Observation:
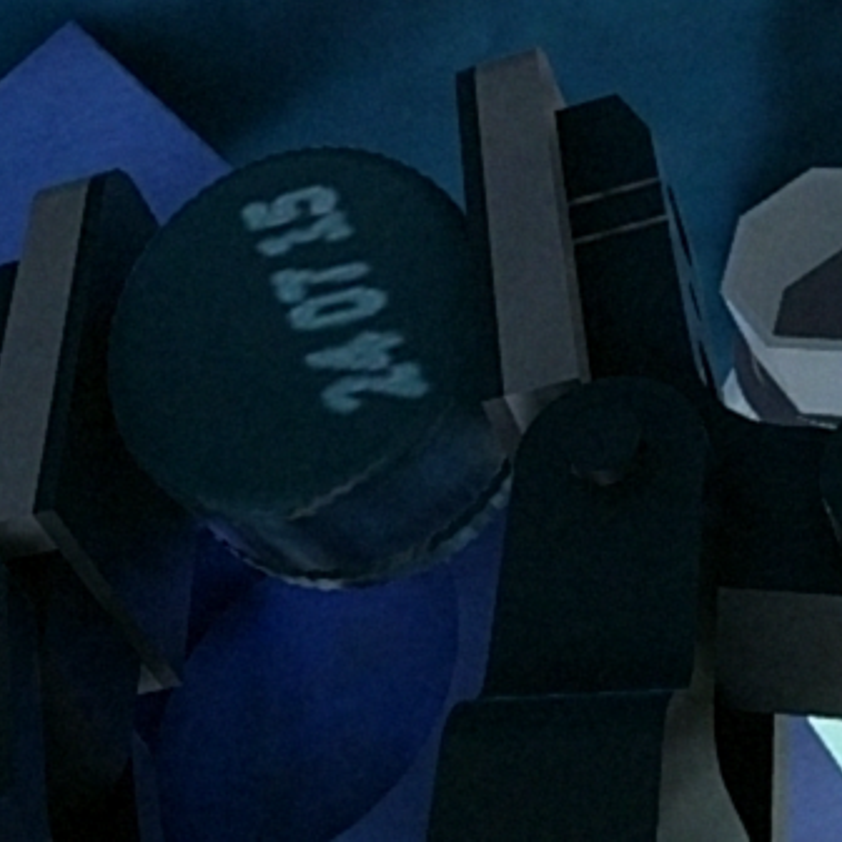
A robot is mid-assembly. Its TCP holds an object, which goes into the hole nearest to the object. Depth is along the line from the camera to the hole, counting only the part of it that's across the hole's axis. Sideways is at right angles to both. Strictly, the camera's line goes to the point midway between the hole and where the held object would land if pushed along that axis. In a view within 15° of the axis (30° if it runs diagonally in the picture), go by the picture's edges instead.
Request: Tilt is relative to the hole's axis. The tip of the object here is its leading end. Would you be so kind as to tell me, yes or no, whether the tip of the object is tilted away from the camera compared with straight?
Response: Yes
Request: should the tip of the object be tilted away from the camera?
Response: no
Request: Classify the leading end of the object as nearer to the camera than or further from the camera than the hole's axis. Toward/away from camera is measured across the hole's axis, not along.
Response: Further
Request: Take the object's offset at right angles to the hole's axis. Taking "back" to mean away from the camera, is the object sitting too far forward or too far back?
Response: too far back
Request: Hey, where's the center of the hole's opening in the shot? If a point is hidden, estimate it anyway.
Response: (270,666)
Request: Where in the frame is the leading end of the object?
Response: (363,401)
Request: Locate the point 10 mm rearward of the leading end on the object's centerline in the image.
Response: (323,355)
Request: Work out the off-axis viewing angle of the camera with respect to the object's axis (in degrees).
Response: 28 deg
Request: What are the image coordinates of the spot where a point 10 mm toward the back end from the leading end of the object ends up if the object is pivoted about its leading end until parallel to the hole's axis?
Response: (307,333)
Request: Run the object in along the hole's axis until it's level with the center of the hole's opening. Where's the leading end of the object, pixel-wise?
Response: (429,481)
